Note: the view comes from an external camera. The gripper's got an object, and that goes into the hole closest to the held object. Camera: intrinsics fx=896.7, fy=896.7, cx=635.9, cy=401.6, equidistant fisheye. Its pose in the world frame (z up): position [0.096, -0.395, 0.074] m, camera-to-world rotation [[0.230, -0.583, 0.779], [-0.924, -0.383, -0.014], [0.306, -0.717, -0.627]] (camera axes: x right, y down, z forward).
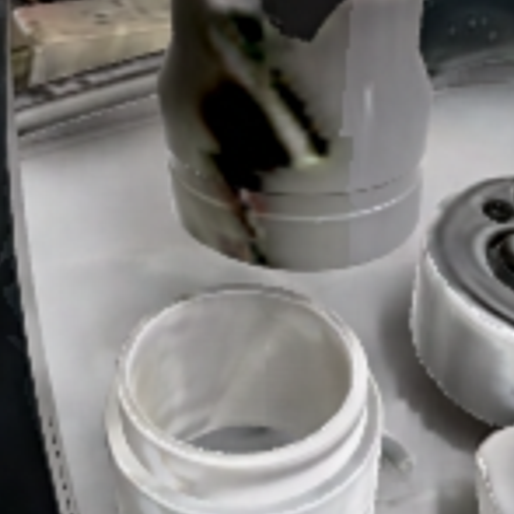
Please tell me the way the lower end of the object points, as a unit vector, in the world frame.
[0.06, -0.04, -1.00]
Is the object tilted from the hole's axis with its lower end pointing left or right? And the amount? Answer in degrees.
right, 4°
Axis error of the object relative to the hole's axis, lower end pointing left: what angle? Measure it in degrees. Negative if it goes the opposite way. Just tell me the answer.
-4
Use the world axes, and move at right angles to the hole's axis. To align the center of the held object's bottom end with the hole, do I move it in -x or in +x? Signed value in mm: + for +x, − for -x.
-4.2
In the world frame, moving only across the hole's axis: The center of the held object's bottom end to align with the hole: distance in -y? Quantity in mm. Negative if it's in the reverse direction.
-2.0
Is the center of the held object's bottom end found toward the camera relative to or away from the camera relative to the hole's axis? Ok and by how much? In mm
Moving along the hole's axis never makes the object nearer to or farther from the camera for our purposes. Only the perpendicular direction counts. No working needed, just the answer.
away, 2.7 mm
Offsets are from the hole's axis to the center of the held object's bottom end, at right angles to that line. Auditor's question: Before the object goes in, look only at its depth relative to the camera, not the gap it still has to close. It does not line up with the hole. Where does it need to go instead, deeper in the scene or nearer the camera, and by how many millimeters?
Nearer the camera, 2.7 mm
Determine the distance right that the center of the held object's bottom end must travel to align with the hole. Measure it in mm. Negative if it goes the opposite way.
-3.8
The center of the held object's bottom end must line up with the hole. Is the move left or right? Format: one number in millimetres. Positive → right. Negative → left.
-3.8
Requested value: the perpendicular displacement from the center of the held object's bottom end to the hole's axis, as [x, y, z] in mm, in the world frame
[-4.2, 2.0, 0.0]
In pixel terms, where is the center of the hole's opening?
[240, 363]
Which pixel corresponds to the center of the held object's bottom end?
[295, 207]
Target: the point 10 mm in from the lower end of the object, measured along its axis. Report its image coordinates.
[300, 98]
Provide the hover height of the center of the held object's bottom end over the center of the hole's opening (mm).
14.9 mm
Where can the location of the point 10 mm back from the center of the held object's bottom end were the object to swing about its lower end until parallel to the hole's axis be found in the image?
[309, 97]
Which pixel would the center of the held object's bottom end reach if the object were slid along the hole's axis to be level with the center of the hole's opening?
[282, 346]
